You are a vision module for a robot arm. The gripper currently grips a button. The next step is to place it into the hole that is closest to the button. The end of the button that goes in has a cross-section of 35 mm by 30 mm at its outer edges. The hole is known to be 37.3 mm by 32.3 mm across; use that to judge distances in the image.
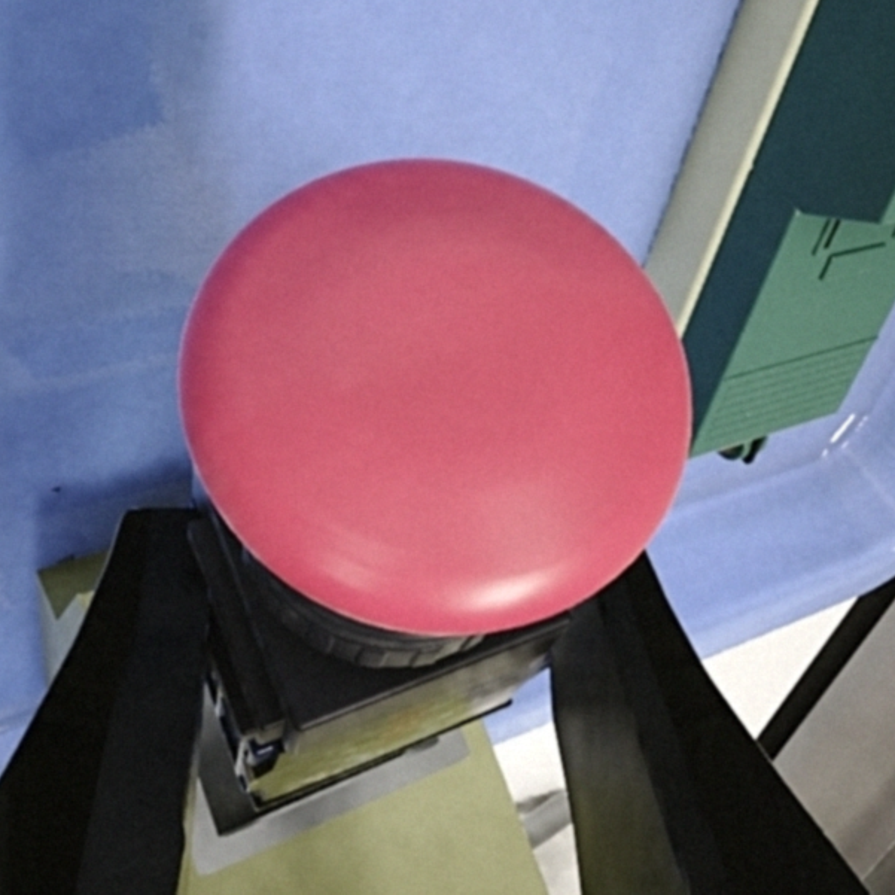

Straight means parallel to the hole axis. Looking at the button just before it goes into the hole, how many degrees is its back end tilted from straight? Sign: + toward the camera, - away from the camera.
+9°
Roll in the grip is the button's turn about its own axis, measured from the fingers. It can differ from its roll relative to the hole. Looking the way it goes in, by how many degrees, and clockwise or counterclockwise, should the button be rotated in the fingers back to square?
It should be rotated 21° clockwise back to square.
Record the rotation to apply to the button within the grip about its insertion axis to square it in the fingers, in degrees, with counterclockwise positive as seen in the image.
-21°
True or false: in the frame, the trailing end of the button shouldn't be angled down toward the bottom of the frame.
False
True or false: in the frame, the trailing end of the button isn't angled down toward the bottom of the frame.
True
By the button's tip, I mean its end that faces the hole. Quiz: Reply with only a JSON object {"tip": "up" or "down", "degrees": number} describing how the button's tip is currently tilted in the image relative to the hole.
{"tip": "down", "degrees": 11}
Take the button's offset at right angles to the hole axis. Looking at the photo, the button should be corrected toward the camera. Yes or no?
No
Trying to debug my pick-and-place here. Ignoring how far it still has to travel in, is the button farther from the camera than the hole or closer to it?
Closer
